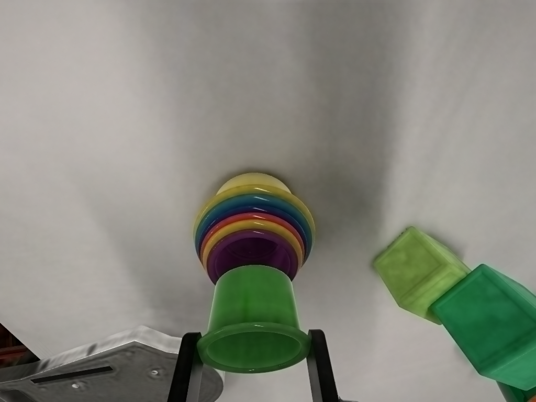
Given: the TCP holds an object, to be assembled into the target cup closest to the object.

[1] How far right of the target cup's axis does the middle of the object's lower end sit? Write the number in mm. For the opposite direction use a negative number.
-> 0.6

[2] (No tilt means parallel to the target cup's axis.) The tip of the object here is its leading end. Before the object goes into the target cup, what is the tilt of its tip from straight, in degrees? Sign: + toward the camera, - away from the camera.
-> +9.8°

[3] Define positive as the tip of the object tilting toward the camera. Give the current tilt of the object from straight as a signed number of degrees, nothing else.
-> 9.8

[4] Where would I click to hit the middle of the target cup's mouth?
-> [253, 268]

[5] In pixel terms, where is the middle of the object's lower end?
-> [254, 285]

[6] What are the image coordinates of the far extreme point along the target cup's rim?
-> [253, 295]

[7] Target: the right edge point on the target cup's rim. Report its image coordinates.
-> [291, 267]

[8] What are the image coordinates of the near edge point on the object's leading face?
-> [253, 262]

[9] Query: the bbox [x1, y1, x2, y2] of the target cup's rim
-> [213, 238, 291, 295]

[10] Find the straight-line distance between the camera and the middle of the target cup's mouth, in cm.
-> 16.5 cm

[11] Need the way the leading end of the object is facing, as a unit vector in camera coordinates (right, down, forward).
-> [-0.05, -0.62, 0.78]

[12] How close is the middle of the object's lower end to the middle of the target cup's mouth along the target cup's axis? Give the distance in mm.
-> 13.9 mm

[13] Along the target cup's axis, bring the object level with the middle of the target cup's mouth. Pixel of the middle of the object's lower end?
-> [253, 268]

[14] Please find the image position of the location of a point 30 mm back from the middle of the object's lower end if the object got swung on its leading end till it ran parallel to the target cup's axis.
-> [254, 333]
